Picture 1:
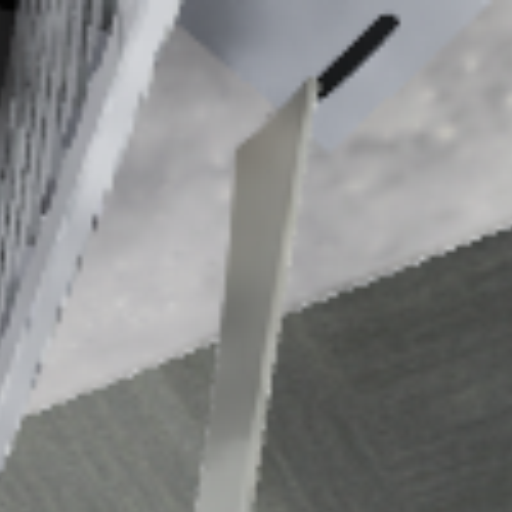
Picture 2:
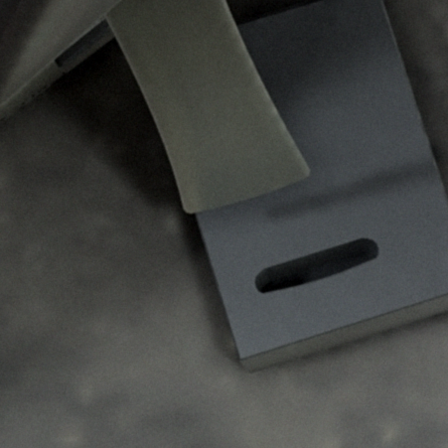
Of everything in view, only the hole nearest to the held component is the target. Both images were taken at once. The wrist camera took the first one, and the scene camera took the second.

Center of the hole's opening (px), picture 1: [352, 58]
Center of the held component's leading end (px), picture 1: [276, 116]
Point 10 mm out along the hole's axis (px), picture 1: [350, 101]
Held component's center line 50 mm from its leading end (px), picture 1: [256, 375]
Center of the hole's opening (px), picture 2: [316, 266]
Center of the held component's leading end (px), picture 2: [247, 190]
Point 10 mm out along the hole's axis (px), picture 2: [313, 253]
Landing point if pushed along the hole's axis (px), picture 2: [256, 214]
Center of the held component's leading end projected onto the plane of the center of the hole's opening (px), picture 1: [283, 48]

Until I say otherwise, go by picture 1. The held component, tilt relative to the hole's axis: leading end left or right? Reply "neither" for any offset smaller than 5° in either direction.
neither

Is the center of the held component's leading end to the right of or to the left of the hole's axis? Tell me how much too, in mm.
Left, 9 mm

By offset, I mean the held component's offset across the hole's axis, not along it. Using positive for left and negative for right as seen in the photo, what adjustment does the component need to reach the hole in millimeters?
-9 mm

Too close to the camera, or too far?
Too close.

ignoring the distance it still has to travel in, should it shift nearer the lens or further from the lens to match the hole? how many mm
further from the lens, 2 mm

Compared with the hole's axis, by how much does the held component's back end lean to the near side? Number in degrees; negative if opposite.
-1

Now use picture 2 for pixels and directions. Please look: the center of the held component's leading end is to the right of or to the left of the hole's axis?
Left

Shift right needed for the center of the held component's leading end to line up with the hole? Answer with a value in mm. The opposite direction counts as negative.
7

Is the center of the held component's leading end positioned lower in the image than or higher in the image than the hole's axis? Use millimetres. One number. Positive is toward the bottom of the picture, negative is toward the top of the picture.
-6

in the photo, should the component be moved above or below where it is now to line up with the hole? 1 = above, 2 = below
2
